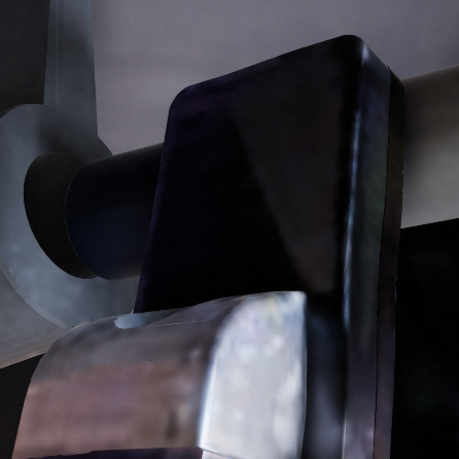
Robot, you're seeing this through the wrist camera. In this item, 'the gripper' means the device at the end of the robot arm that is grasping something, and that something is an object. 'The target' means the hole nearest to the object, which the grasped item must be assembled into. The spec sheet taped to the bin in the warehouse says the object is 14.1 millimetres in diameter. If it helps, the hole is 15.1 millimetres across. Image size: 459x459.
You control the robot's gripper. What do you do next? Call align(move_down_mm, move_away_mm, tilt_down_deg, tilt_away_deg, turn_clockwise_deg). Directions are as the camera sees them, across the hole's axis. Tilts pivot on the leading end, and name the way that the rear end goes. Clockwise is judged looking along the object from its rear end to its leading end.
align(-2.1, -2.8, -7, 6, 0)
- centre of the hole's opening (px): (72, 214)
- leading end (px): (106, 220)
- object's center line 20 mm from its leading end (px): (252, 187)
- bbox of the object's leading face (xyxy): [62, 161, 146, 281]
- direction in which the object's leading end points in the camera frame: [-0.88, 0.20, 0.44]
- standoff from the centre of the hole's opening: 2 mm
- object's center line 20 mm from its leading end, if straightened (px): (253, 161)
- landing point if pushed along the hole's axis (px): (94, 225)
